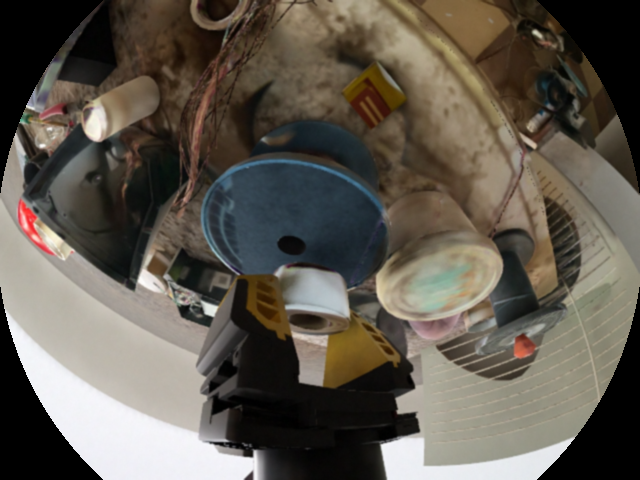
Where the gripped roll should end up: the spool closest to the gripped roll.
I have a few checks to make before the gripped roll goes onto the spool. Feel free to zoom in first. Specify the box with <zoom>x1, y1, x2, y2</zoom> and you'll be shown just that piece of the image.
<zoom>150, 100, 500, 450</zoom>
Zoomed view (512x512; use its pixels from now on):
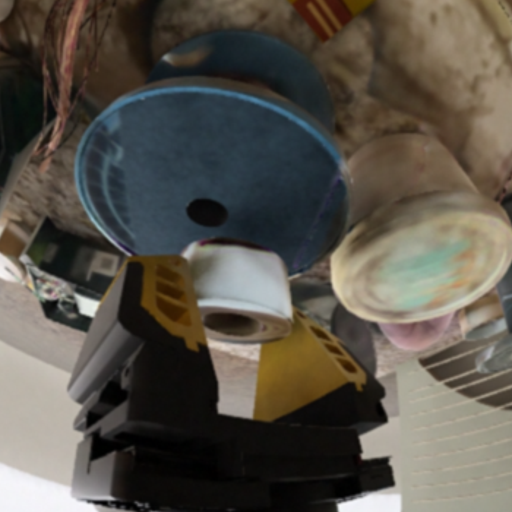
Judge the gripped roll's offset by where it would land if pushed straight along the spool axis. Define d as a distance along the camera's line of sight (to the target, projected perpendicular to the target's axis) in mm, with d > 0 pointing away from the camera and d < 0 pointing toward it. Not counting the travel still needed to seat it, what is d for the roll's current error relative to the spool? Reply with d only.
20.1
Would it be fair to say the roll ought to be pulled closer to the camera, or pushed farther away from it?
pulled
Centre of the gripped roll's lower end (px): (232, 269)
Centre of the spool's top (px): (208, 214)
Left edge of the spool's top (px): (83, 188)
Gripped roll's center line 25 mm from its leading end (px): (225, 316)
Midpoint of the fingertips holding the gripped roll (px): (229, 290)
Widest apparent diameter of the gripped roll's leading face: 109 px
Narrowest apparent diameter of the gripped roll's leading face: 57 px
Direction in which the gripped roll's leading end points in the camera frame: [0.11, -0.73, 0.68]
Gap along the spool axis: 14.6 mm
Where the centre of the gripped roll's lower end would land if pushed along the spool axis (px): (236, 245)
